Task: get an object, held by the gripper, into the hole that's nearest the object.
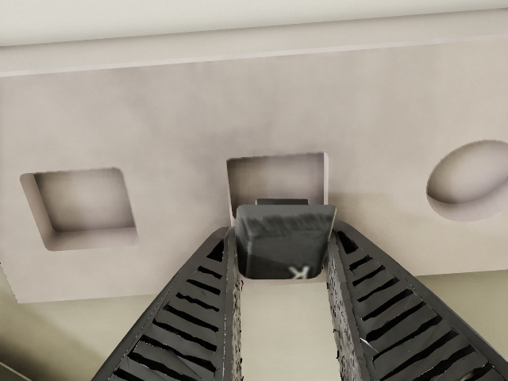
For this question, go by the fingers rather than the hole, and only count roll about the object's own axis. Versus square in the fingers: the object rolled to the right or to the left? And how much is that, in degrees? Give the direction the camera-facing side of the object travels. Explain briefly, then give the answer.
Across its leading end, its midline runs from [254, 216] to [304, 216]
Square in the fingers, that would run from [254, 219] to [305, 214]
So it's rolled about 8° to the right
Answer: 8° right
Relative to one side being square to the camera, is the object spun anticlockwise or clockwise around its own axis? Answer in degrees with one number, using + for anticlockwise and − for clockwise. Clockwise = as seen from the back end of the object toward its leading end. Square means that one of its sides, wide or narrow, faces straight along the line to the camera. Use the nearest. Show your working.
Across its leading end, its midline runs from [254, 216] to [304, 216]
Square to the camera, that would run from [254, 220] to [305, 213]
So it's rolled about 11° clockwise
Answer: -11
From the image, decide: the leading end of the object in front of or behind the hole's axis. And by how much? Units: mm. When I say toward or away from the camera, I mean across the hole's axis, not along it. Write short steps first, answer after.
Leading end at [279, 216], hole at [278, 197]
Gap along the axis ≈ 3.7 mm
Pushed straight in, it lands at [278, 205]
Its miss has a component of 8.0 px away from the viewer
Scale that way ≈ 4.02 px/mm
Offset = 8.0 / 4.02 = 2.0 mm
Answer: 2.0 mm behind
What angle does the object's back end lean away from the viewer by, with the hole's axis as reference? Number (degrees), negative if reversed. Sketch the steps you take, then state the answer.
Leading end at [279, 216]
10 mm back along its center line: [285, 257]
If it were straight, that would be at [283, 251]
The difference has a component of 6.4 px away from the viewer
At about 4.11 px/mm, that's 6.4 / 4.11 = 1.6 mm
Its back end leans asin(1.6 / 10) = 9° that way, so its leading end points toward the viewer
Answer: 9
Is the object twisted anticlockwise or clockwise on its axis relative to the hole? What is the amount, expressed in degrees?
8° clockwise
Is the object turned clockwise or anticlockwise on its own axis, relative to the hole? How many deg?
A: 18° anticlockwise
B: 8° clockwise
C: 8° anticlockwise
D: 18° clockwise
B
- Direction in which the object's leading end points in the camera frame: [-0.07, -0.70, 0.71]
